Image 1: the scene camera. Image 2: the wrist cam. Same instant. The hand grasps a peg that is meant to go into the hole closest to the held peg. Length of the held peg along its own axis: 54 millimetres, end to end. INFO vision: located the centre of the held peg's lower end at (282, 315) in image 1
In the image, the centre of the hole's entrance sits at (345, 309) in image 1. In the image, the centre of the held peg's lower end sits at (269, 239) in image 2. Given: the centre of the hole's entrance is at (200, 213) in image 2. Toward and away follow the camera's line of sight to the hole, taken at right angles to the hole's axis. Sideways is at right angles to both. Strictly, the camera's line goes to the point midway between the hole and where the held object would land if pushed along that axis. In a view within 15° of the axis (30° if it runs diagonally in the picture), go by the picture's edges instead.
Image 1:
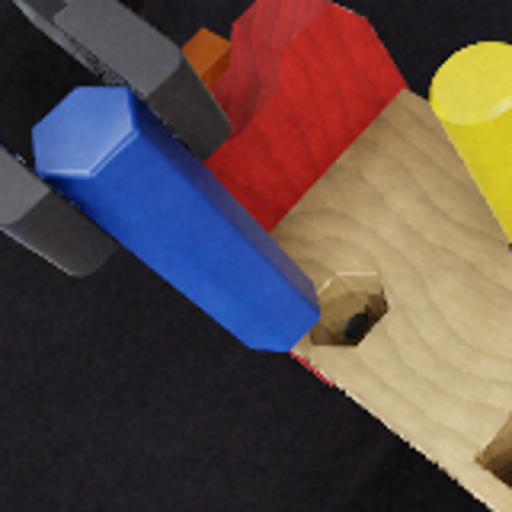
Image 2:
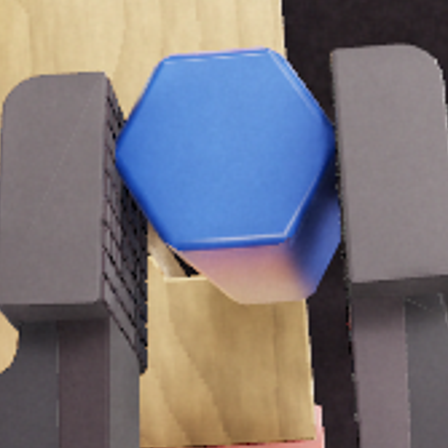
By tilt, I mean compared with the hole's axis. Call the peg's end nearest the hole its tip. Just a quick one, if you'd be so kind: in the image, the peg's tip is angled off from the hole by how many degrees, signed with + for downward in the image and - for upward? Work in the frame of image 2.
+4°
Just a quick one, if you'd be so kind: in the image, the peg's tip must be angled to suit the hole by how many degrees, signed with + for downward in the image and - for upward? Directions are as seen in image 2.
-4°
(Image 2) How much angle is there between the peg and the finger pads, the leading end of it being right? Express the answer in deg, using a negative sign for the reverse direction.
0
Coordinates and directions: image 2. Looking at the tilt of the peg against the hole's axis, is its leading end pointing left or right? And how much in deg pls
2° right
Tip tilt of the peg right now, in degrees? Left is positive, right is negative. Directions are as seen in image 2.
-2°
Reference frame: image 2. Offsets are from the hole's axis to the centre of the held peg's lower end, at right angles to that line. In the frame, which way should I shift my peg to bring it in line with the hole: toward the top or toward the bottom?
top
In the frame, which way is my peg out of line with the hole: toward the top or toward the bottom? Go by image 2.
bottom
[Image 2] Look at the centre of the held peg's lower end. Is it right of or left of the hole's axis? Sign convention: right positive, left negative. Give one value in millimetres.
8.6
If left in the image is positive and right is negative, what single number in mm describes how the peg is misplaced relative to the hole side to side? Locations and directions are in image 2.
-8.6 mm
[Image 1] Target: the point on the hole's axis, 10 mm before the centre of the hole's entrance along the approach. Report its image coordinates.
(318, 283)
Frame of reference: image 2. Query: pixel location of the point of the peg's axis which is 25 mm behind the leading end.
(252, 206)
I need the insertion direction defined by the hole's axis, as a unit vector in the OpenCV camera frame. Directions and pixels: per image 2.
[0.05, 0.32, 0.95]
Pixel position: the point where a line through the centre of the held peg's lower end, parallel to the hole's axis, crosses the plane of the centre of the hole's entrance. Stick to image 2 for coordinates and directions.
(271, 242)
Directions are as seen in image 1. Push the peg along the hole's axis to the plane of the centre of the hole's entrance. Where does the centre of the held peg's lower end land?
(302, 332)
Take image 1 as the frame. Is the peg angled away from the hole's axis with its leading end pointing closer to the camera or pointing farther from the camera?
farther
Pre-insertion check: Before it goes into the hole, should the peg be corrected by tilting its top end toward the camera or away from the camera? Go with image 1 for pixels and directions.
Its top end should be tilted 4° away from the camera.
